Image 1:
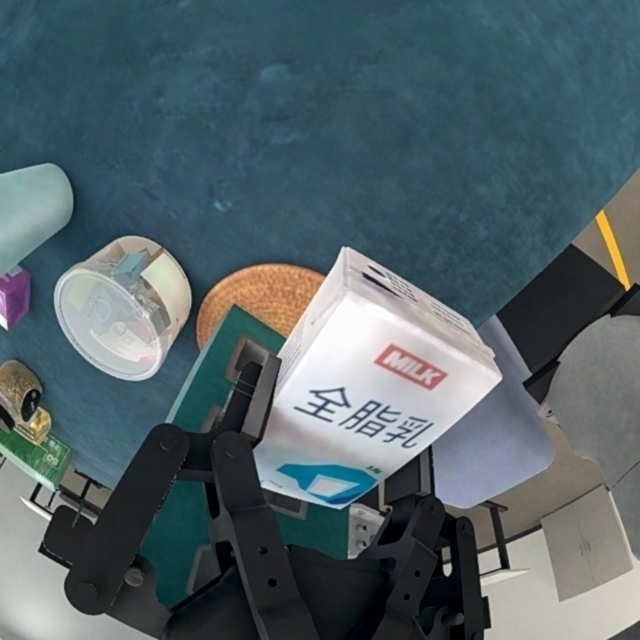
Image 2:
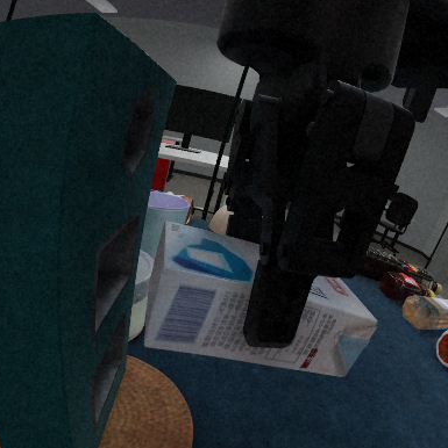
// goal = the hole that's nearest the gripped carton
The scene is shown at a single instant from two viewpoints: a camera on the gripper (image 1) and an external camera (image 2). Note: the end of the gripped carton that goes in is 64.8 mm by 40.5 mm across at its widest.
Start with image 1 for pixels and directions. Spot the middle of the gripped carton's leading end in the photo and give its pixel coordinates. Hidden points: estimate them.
(289, 462)

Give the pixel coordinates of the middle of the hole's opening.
(257, 464)

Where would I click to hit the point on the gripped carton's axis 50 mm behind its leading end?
(340, 409)

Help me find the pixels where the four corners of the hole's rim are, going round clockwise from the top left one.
(217, 410), (307, 456), (300, 515), (195, 470)

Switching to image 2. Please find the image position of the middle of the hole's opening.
(118, 266)

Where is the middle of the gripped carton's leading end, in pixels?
(154, 275)

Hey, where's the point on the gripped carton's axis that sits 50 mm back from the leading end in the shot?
(249, 296)

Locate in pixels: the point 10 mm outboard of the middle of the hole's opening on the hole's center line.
(136, 270)

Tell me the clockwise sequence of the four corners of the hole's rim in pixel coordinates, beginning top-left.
(99, 251), (139, 213), (130, 276), (94, 333)

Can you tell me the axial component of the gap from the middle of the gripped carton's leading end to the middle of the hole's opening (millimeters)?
21 mm

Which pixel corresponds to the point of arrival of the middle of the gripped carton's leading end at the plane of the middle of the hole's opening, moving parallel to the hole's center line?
(113, 267)

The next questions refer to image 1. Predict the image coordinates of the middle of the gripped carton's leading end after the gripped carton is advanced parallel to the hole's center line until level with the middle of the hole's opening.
(269, 474)

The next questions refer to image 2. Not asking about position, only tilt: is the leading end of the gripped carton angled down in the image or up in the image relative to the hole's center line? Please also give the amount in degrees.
Down, 1 deg

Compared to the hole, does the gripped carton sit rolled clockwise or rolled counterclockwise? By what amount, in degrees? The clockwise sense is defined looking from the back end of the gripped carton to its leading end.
Clockwise, 1 deg

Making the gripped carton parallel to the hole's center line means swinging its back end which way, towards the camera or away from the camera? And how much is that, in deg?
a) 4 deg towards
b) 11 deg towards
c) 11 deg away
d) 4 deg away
b

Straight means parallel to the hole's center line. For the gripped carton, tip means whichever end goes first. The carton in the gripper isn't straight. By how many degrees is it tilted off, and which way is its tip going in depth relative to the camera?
11°, tip toward the camera

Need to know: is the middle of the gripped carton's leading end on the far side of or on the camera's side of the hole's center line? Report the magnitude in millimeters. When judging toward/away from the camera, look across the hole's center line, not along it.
Camera's side, 9 mm

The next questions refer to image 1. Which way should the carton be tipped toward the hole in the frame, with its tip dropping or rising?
rising

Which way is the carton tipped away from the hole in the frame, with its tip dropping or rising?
dropping
